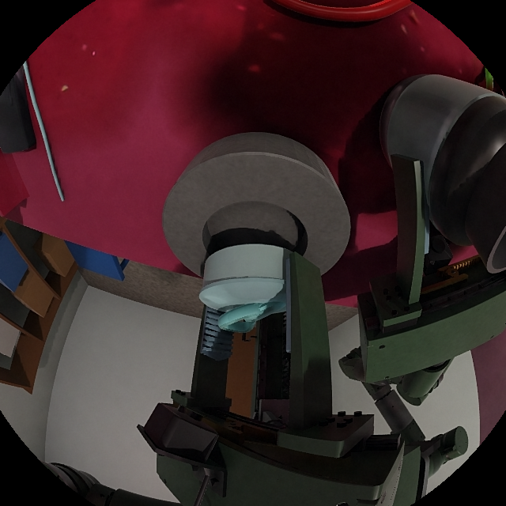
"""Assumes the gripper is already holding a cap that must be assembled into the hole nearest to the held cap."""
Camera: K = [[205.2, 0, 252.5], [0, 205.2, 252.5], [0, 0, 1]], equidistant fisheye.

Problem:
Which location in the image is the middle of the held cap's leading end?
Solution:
(254, 268)

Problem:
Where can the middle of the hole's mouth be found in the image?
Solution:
(254, 244)

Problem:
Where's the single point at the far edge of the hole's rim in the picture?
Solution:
(252, 274)

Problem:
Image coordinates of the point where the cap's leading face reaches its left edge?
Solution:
(205, 267)

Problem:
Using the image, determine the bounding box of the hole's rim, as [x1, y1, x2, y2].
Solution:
[202, 200, 307, 275]

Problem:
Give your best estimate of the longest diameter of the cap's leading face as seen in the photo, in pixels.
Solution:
98 px

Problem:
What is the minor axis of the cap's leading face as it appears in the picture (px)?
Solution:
42 px

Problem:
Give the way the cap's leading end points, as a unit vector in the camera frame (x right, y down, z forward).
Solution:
[0.00, -0.87, 0.48]

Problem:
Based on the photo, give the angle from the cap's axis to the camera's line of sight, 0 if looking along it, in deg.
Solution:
65°

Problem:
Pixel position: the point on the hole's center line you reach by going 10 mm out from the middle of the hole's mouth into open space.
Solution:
(253, 257)

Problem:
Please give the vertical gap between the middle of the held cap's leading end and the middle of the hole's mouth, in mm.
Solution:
7.9 mm

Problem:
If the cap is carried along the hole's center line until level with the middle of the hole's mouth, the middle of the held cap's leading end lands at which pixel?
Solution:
(254, 259)

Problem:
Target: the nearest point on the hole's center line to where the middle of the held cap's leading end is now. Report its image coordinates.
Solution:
(253, 254)

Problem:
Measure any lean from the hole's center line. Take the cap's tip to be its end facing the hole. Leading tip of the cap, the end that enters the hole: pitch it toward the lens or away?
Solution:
Away

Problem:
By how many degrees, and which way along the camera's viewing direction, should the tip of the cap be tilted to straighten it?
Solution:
11° away from the camera

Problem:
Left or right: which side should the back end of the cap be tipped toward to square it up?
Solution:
Left

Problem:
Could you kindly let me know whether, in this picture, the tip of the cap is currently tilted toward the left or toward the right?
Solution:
The tip is tilted toward the left.

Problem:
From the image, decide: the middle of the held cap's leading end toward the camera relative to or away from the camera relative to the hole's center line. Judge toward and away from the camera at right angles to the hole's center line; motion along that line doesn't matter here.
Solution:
Away

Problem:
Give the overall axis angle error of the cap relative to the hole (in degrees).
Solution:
12°
